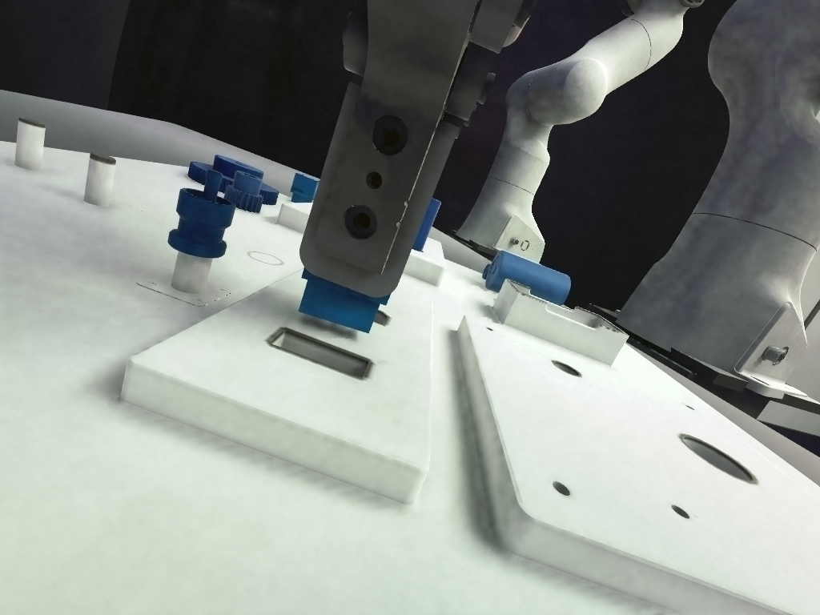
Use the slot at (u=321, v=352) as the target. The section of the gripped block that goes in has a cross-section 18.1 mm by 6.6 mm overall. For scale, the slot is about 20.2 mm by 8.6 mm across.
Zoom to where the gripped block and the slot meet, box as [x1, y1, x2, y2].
[200, 250, 390, 440]
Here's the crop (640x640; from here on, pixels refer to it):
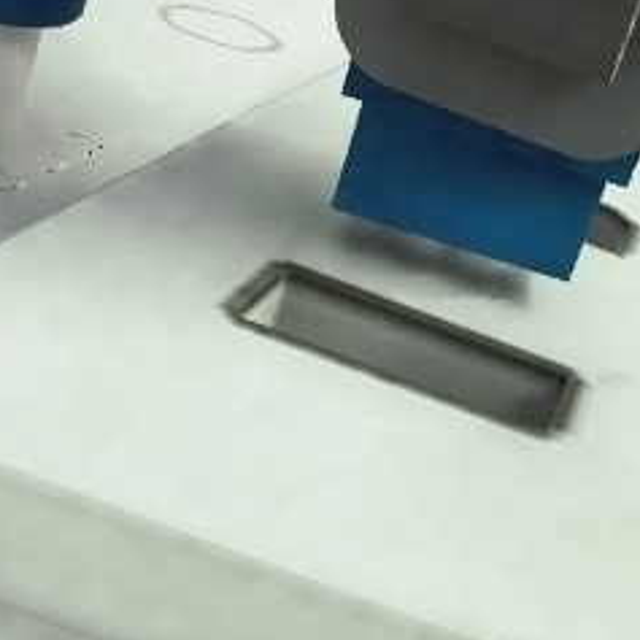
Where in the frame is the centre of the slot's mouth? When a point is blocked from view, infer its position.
(410, 344)
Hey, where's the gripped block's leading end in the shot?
(456, 231)
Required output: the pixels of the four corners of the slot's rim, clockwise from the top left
(234, 312), (285, 267), (567, 374), (546, 429)
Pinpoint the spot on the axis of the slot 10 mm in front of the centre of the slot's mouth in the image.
(458, 207)
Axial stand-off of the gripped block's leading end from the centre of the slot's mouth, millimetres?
3 mm
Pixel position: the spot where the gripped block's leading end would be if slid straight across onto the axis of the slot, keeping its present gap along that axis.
(424, 303)
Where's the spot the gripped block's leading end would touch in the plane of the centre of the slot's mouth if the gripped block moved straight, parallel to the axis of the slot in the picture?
(443, 268)
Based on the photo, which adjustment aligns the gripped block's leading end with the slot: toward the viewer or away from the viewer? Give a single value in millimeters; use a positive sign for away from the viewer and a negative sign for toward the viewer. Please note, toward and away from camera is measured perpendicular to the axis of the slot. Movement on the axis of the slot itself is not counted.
-14
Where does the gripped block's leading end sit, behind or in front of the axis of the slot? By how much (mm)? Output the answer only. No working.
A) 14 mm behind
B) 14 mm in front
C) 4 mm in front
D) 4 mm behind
A
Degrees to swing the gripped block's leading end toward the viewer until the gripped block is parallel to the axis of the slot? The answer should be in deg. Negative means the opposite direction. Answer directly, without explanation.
0
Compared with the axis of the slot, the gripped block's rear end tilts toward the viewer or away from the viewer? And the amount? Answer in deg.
0°
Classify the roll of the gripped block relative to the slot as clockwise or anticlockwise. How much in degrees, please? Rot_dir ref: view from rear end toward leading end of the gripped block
anticlockwise, 9°
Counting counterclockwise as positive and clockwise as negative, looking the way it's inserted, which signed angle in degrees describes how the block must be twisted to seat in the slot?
-9°
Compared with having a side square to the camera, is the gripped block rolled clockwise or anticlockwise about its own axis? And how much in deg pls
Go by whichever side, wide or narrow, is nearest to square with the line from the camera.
anticlockwise, 2°
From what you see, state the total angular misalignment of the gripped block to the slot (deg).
0°
